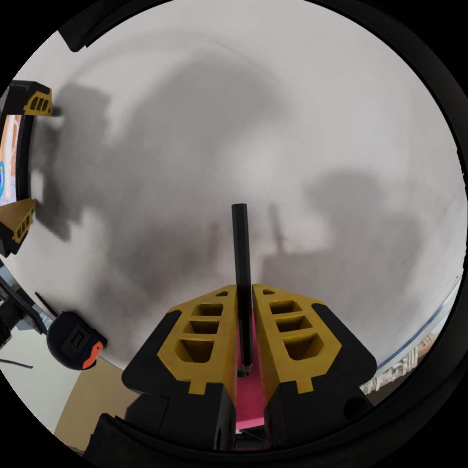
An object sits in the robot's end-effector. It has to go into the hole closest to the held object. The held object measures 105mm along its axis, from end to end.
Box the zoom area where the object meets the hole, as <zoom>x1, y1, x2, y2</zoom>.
<zoom>200, 320, 300, 420</zoom>
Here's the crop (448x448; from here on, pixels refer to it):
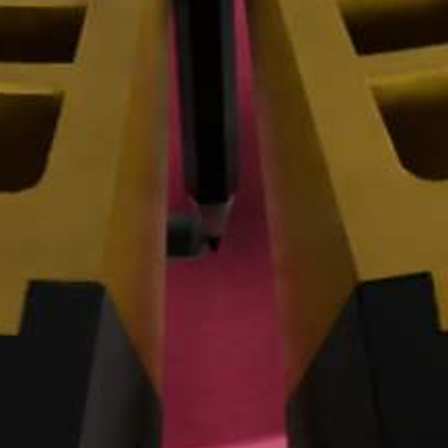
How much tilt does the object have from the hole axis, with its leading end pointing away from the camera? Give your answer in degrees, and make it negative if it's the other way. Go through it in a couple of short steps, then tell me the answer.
If it were straight, the object would be seen about 25° from end-on
It's seen about 43° from end-on
Its tail end leans 43 - 25 = 18° farther from the camera, so its leading end points closer to the camera
Answer: -18
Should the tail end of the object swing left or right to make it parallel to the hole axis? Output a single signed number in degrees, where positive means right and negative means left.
8
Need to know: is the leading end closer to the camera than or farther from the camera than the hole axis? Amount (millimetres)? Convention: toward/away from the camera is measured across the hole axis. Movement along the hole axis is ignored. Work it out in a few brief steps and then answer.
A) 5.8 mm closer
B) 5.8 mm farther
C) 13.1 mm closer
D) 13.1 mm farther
Leading end at [214, 249], hole at [181, 236]
Gap along the axis ≈ 8.7 mm
Pushed straight in, it lands at [209, 271]
Its miss has a component of 31.5 px closer to the camera
Scale that way ≈ 5.45 px/mm
Offset = 31.5 / 5.45 = 5.8 mm
Answer: A
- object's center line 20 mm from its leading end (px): [210, 152]
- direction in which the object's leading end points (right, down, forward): [0.06, 1.00, 0.05]
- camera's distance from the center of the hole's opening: 14.1 cm
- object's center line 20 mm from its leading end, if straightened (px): [226, 188]
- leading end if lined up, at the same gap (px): [184, 212]
